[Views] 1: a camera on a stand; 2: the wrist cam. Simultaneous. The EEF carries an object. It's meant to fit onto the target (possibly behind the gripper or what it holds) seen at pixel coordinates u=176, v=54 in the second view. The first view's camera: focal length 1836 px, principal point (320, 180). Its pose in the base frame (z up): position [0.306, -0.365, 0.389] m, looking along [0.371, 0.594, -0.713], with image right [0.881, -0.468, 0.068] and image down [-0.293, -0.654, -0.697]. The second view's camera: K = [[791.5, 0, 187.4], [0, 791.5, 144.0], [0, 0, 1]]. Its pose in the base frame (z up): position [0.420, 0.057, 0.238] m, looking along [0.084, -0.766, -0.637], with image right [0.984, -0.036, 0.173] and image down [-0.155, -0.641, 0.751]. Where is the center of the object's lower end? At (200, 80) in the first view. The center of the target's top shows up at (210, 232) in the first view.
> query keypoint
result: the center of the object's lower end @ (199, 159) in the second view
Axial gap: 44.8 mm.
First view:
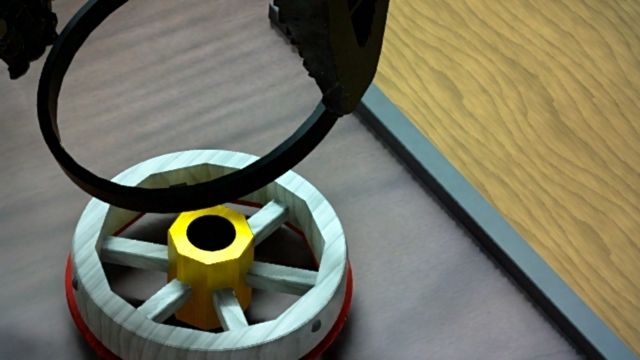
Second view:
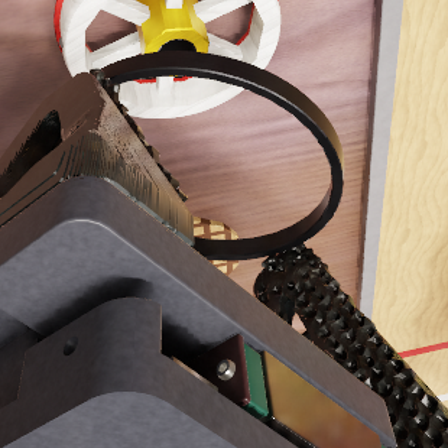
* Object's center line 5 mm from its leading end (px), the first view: (193, 65)
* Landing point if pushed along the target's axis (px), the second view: (171, 40)
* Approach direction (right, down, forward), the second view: [-0.17, -0.75, 0.64]
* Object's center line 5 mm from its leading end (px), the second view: (196, 174)
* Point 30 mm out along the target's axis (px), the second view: (194, 129)
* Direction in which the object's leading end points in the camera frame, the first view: [0.26, 0.59, 0.77]

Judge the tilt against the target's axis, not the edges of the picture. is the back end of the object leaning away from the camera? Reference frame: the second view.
no

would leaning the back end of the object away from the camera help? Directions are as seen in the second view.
yes

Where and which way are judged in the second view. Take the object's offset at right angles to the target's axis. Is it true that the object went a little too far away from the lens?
No

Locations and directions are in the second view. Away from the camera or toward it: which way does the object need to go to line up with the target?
away
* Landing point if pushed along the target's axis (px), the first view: (196, 219)

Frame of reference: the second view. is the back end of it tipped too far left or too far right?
left

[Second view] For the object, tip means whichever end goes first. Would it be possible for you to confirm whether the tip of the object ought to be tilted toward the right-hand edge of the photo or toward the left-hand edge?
It ought to be tilted toward the left-hand edge.

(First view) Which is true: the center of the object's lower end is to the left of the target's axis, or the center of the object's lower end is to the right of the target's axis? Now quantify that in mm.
Left, 3.6 mm

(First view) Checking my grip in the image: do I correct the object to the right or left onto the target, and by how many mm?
Right, 3.6 mm
